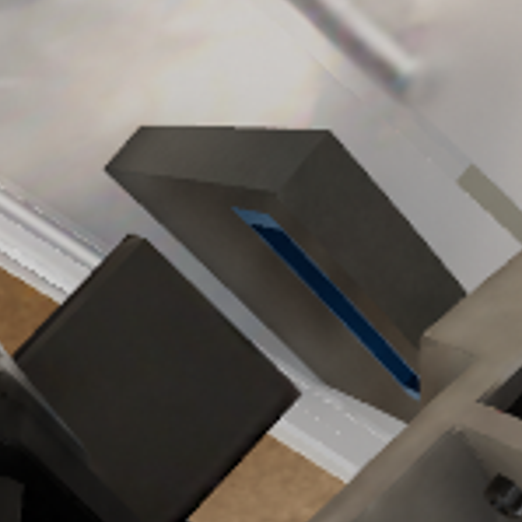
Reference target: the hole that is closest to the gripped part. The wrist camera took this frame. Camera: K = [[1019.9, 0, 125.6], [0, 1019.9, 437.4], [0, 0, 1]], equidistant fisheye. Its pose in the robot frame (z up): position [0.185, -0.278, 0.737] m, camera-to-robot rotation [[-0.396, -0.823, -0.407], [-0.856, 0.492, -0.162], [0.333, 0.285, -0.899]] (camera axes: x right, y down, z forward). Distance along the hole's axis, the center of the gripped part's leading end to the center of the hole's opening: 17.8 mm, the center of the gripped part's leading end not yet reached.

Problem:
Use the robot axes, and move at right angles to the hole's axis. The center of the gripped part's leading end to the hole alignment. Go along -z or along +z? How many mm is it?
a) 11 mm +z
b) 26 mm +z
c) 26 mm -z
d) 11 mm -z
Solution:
a

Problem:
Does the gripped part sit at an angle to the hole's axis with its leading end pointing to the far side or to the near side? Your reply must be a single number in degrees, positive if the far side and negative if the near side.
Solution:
0

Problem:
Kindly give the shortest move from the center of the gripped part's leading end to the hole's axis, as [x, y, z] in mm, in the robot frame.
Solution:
[-17.0, -7.1, 10.9]

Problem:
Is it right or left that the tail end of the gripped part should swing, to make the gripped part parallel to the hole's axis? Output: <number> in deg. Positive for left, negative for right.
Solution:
-1

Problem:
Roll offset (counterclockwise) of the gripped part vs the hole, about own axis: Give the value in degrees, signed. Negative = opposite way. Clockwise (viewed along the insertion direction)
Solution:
0

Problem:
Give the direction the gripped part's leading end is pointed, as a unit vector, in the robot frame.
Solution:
[0.37, -0.93, 0.01]

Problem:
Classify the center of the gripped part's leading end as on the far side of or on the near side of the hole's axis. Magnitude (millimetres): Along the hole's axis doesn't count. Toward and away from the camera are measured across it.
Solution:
Hard to tell from this view: somewhere between 11 mm to the near side and 4 mm to the far side. A closer look or another angle would help.

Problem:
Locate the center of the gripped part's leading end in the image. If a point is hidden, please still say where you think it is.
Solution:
[219, 315]

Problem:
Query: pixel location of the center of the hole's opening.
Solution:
[348, 315]

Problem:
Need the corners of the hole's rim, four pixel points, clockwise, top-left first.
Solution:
[247, 222], [281, 229], [440, 402], [403, 386]

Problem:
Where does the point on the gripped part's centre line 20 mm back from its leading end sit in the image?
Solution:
[158, 385]

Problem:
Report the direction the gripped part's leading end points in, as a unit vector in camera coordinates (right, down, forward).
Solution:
[0.65, -0.76, -0.01]

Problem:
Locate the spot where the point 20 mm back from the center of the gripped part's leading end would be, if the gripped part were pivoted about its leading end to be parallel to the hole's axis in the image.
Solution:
[160, 386]

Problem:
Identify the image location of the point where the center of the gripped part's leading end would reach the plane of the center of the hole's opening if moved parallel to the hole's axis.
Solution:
[271, 252]
